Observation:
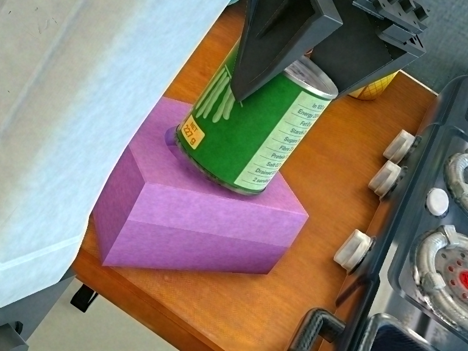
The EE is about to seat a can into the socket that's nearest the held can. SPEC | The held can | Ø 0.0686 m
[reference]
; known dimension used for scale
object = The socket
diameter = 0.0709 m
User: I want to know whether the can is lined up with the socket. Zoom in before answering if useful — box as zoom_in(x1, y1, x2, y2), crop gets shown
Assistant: zoom_in(110, 40, 340, 270)
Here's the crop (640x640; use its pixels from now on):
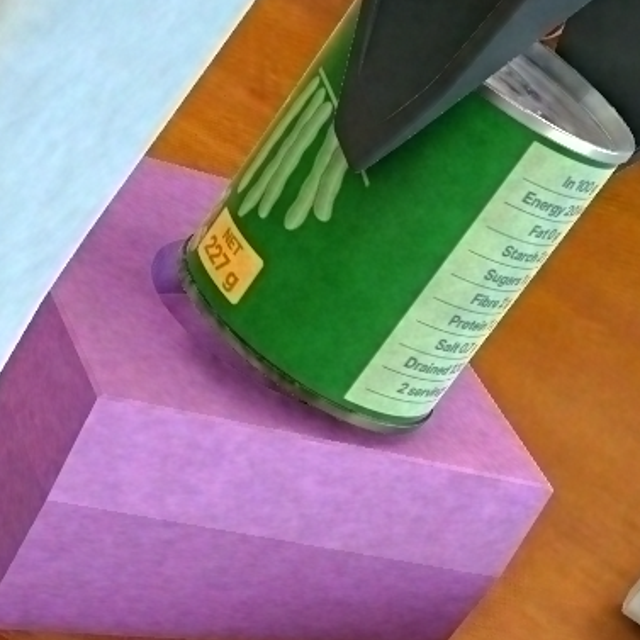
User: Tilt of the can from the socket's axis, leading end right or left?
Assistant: Left
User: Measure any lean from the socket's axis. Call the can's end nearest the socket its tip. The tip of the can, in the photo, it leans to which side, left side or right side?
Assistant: left
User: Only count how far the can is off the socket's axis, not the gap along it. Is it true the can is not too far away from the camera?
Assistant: Yes
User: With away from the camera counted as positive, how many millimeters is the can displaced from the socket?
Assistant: -14 mm
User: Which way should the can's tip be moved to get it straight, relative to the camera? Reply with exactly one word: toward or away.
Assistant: away
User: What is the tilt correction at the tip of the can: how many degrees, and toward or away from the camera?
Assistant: 3.3° away from the camera
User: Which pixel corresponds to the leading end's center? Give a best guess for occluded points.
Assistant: [303, 334]
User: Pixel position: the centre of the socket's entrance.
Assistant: [289, 324]
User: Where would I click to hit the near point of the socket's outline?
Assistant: [257, 382]
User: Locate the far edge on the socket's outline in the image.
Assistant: [317, 274]
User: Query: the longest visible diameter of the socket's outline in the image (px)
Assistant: 302
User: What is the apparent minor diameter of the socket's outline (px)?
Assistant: 122
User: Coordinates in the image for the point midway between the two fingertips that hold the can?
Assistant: [435, 172]
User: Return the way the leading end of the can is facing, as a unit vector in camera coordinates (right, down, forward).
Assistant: [-0.56, 0.75, 0.36]
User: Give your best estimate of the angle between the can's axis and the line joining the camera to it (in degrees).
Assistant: 69.4
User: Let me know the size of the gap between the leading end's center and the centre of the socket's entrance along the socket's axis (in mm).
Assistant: 6
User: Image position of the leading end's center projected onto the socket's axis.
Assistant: [300, 305]
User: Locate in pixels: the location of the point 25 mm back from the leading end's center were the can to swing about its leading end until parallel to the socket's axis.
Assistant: [352, 244]
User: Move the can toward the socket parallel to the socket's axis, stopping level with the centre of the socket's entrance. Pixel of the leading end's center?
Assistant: [292, 354]
